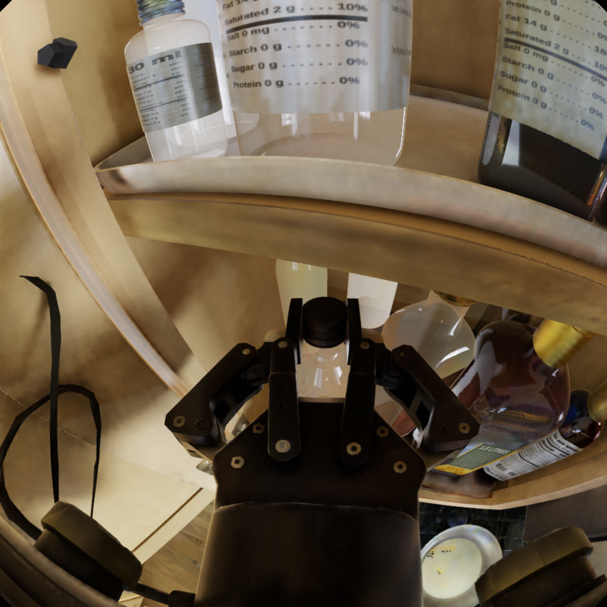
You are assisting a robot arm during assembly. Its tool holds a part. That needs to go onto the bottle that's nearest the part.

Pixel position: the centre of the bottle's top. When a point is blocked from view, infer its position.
(325, 336)
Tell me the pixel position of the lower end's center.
(324, 332)
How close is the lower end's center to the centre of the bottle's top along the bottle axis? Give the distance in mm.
5.0 mm
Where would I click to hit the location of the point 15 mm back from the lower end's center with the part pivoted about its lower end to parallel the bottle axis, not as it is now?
(324, 318)
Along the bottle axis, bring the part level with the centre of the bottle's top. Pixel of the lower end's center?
(324, 336)
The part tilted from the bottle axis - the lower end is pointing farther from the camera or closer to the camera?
closer
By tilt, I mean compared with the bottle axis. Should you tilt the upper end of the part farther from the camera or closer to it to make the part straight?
closer
